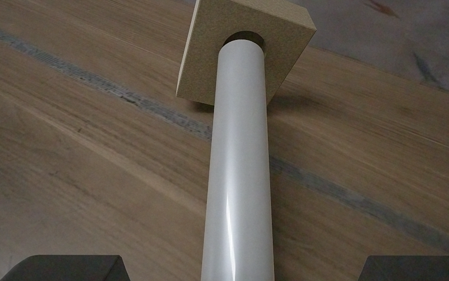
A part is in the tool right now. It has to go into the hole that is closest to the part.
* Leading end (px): (240, 57)
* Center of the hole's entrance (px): (244, 52)
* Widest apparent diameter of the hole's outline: 46 px
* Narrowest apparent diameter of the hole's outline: 40 px
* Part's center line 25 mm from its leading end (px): (240, 78)
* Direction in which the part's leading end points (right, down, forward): [0.04, -0.88, 0.48]
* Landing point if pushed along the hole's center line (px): (240, 50)
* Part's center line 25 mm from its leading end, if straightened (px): (242, 74)
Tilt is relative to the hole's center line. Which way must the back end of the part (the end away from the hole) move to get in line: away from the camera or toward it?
Toward it
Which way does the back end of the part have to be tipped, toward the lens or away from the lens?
Toward the lens
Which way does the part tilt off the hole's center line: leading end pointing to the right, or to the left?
Right
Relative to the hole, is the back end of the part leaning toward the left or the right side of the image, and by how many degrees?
Toward the left side, 5 degrees
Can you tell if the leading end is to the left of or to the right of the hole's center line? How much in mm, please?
3.3 mm left
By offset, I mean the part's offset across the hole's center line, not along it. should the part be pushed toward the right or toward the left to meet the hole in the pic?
toward the right
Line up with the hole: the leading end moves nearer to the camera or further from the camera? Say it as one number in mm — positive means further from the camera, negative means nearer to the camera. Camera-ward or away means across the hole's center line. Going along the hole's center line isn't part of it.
2.9
